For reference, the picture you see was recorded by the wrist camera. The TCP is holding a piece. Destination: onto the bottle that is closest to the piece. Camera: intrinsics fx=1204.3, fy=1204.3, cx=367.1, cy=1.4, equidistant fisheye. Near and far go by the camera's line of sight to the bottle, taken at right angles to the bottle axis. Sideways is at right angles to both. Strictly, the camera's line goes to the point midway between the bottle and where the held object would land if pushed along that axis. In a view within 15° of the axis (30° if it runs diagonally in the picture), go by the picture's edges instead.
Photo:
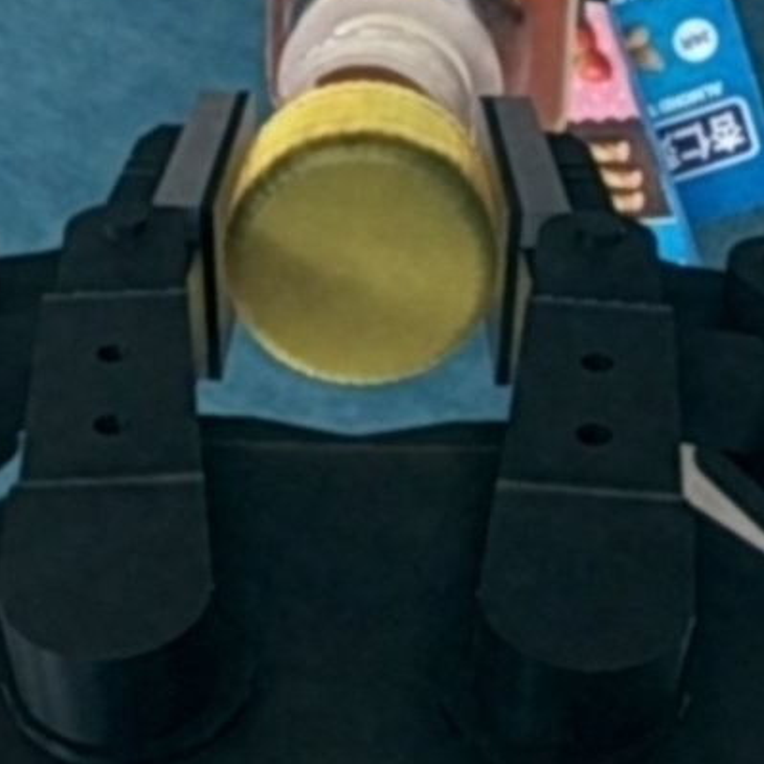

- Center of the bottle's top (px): (367, 140)
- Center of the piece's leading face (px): (363, 196)
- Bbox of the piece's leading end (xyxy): [240, 78, 486, 305]
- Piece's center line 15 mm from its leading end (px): (361, 247)
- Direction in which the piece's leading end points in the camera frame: [0.01, -0.23, 0.97]
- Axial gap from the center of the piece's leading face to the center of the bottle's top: 12.8 mm
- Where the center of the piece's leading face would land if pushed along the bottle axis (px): (378, 156)
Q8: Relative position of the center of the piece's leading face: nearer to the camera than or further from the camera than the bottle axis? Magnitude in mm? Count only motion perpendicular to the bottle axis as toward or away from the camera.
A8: 1.6 mm further
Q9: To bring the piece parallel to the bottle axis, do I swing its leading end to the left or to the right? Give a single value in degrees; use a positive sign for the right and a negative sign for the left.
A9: +7.3
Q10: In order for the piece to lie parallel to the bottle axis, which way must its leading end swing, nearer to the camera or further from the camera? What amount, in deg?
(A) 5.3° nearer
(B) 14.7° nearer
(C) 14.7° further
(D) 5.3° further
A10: A
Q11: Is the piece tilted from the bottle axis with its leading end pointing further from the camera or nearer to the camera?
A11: Further
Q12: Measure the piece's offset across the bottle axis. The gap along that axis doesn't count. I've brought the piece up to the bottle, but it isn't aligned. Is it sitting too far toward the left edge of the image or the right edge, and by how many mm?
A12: The right edge, 2.2 mm
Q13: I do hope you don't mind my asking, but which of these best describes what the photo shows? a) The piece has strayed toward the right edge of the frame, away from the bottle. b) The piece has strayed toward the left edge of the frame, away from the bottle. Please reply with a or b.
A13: a
